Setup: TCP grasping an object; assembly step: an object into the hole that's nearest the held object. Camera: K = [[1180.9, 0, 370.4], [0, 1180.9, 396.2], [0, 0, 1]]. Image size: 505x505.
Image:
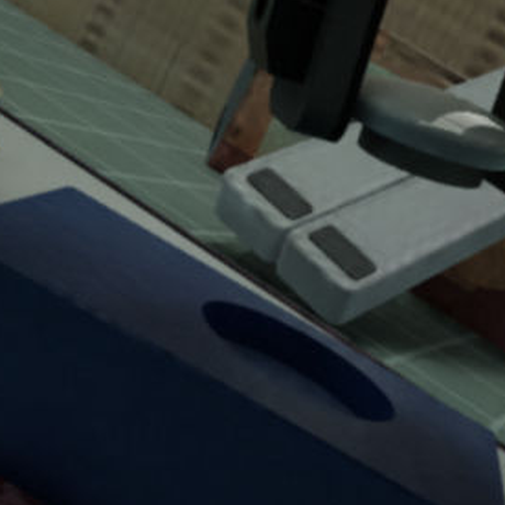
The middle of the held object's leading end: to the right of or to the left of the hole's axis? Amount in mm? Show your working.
Lower end at (419, 163), hole at (300, 359)
Gap along the axis ≈ 34.8 mm
Pushed straight in, it lands at (303, 361)
Its miss has a component of 3.3 px to the right
Scale that way ≈ 6.52 px/mm
Offset = 3.3 / 6.52 = 0.5 mm
=> Right, 0.5 mm

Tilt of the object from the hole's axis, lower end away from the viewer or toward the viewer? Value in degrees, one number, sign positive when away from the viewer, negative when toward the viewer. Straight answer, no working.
7

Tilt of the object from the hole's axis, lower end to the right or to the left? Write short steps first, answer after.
Lower end at (419, 163)
10 mm back along its center line: (442, 97)
If it were straight, that would be at (454, 102)
The difference has a component of 13.0 px to the left
At about 6.96 px/mm, that's 13.0 / 6.96 = 1.9 mm
Its top leans asin(1.9 / 10) = 11° that way, so its lower end points to the right
=> Right

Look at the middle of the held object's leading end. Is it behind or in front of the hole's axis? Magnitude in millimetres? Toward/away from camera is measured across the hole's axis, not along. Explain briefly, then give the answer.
Lower end at (419, 163), hole at (300, 359)
Gap along the axis ≈ 34.8 mm
Pushed straight in, it lands at (303, 361)
Its miss has a component of 0.1 px toward the viewer
Scale that way ≈ 1.61 px/mm
Offset = 0.1 / 1.61 = 0.1 mm
=> In front, 0.1 mm

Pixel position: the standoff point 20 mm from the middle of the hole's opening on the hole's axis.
(365, 247)
